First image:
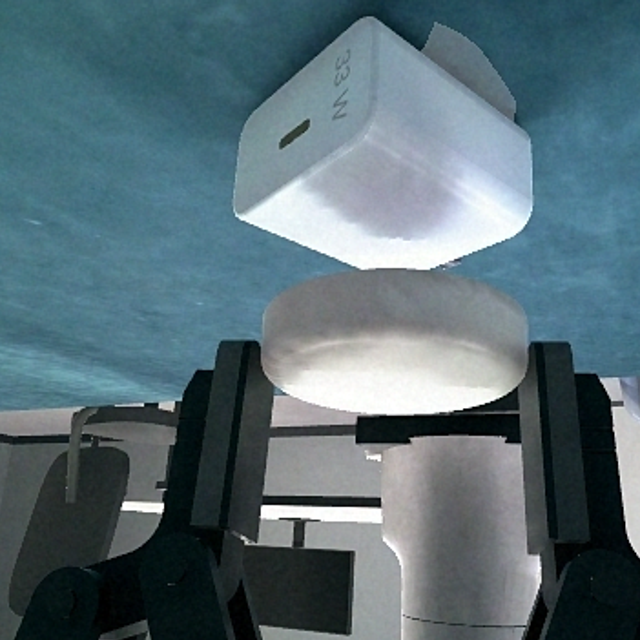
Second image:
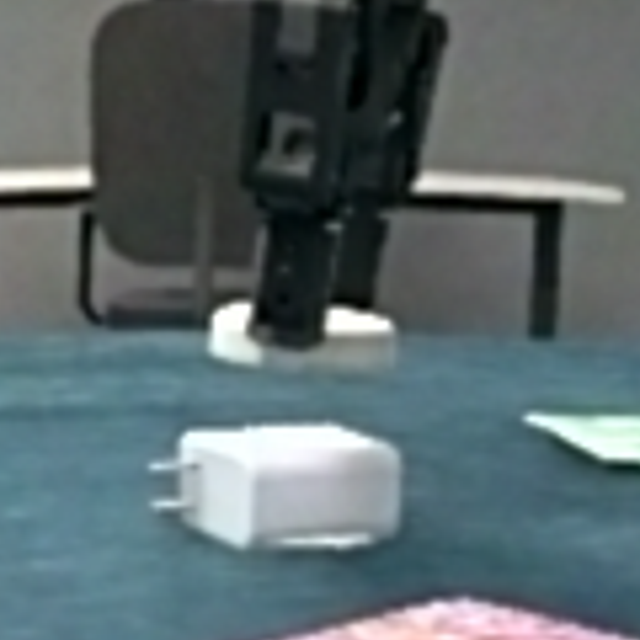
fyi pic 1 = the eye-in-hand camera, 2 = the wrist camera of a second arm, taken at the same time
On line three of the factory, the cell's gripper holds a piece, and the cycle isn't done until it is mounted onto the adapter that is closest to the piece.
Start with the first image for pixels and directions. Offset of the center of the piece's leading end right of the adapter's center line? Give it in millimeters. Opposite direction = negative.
3.9
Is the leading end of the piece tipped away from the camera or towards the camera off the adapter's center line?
away
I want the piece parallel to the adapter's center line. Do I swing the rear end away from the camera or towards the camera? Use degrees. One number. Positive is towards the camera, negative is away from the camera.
-3.5
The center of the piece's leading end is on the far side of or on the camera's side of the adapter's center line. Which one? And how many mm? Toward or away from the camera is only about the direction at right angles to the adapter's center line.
camera's side, 5.2 mm
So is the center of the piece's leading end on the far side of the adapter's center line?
no
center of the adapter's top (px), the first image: (379, 227)
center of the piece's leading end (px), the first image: (393, 328)
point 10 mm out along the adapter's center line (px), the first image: (377, 267)
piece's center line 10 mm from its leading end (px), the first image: (392, 372)
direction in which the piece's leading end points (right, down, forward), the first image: [0.04, -0.94, 0.33]
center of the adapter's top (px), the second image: (288, 439)
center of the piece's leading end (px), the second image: (302, 357)
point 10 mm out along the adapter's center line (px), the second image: (289, 407)
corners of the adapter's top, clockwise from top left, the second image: (181, 433), (327, 424), (398, 445), (245, 456)
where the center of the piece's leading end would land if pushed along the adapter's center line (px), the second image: (300, 442)
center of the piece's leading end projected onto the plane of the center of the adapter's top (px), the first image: (397, 217)
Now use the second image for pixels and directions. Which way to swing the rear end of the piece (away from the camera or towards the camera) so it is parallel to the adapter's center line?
away
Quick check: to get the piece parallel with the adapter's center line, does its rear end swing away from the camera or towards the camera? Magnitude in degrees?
away, 1.8 degrees
